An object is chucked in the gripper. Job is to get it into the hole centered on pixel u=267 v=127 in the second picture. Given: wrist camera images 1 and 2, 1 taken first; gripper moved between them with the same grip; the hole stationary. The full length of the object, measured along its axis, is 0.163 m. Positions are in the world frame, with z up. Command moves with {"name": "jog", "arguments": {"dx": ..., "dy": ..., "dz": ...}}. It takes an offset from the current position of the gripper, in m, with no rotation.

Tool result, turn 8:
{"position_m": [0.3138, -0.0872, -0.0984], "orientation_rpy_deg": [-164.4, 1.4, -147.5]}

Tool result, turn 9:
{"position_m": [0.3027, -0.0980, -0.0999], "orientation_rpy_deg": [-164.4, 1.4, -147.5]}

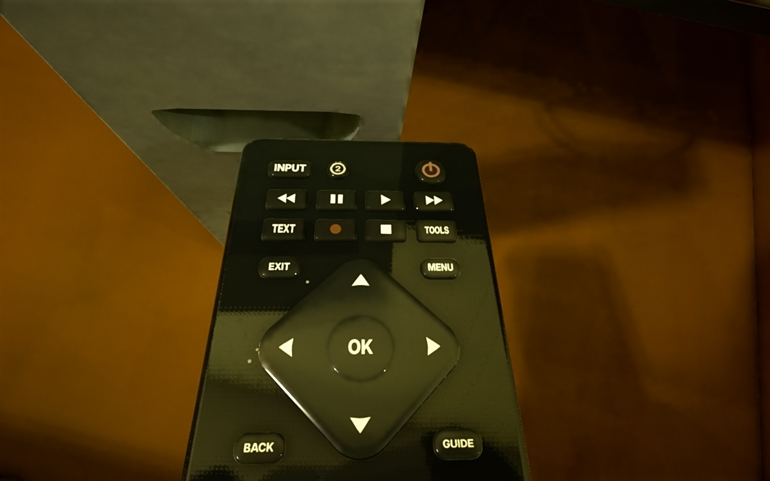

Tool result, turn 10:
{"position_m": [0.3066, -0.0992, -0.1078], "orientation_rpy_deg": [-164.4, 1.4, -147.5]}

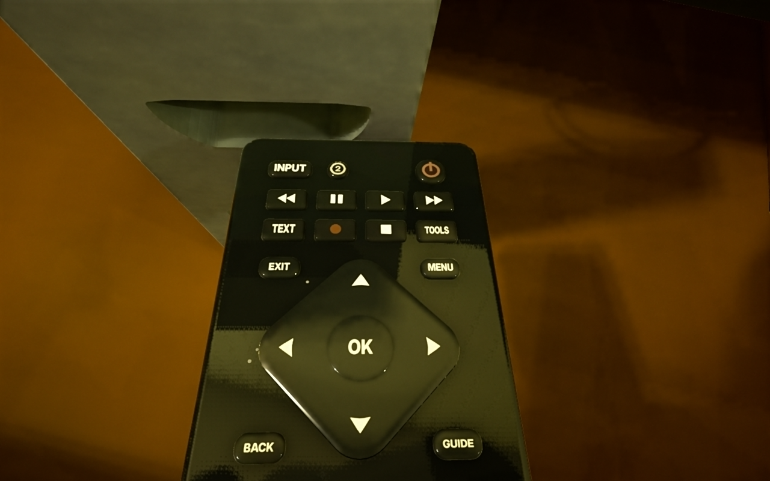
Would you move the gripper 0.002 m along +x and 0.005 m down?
{"name": "jog", "arguments": {"dx": 0.0020, "dy": 0.0000, "dz": -0.0050}}
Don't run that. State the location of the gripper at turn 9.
[0.3027, -0.0980, -0.0999]
